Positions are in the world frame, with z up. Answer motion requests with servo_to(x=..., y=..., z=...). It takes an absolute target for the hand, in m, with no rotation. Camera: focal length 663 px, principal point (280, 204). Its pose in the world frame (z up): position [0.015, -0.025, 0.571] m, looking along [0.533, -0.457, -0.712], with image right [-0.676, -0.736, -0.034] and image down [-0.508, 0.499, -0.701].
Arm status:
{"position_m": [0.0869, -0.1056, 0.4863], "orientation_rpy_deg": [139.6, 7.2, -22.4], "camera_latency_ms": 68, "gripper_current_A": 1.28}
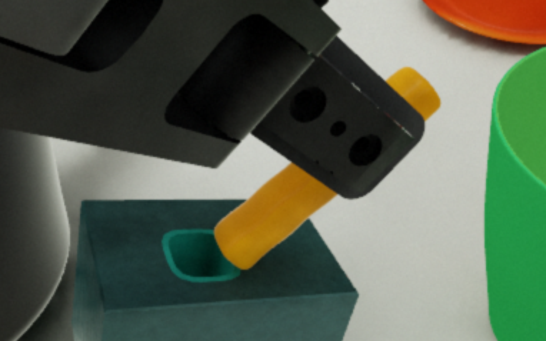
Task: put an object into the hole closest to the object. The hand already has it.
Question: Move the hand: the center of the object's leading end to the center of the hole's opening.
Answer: servo_to(x=0.0911, y=-0.1016, z=0.4851)
